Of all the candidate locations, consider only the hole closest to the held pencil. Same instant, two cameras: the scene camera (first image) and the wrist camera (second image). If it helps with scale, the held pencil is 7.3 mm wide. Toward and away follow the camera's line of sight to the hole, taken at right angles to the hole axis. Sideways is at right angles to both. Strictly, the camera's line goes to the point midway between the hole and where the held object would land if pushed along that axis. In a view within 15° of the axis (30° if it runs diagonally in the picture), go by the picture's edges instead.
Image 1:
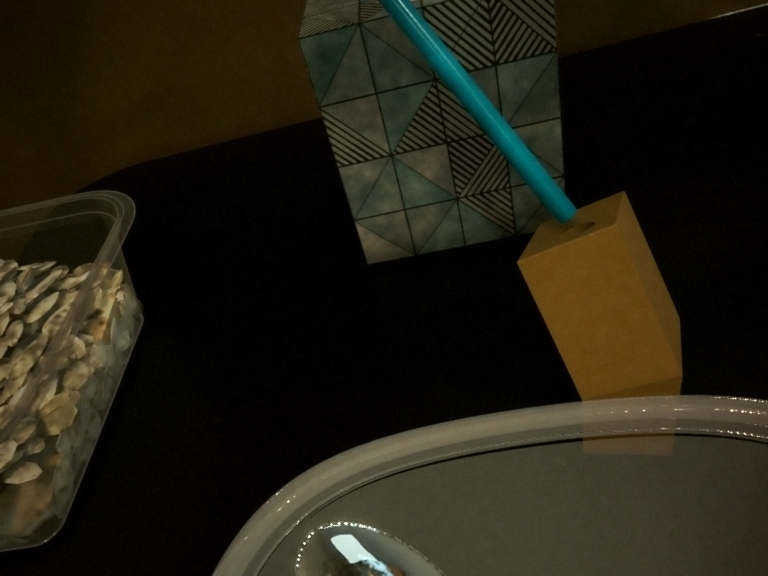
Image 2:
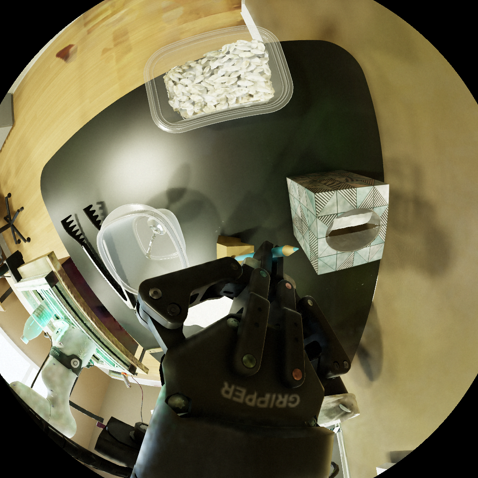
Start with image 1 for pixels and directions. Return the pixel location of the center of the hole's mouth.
[576, 230]
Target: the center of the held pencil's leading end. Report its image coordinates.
[569, 217]
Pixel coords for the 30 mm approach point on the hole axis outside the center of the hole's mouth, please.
[539, 147]
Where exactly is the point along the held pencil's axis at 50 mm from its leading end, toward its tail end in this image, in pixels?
[474, 100]
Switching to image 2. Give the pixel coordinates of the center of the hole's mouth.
[233, 259]
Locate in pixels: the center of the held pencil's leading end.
[236, 258]
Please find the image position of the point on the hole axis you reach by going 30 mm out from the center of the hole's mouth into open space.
[241, 262]
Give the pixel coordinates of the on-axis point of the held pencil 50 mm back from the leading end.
[245, 257]
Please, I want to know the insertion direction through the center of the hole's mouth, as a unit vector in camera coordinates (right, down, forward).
[-0.37, -0.07, 0.92]
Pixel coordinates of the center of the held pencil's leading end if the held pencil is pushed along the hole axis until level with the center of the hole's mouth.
[235, 258]
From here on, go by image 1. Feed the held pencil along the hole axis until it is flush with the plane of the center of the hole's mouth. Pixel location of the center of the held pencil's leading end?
[574, 229]
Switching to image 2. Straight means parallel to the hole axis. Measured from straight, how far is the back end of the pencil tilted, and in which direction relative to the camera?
13°, toward the camera
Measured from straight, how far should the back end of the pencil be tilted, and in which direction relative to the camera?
13°, away from the camera
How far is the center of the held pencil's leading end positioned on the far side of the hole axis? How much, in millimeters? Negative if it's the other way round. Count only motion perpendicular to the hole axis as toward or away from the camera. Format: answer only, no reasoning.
2.2
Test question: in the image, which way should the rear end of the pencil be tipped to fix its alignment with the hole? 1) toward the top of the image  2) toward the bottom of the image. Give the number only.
2
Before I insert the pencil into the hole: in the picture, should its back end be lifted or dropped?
Dropped
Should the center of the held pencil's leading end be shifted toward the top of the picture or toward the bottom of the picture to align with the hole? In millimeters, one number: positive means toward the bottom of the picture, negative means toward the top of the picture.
2.6
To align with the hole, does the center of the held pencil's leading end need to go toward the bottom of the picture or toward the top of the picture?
down
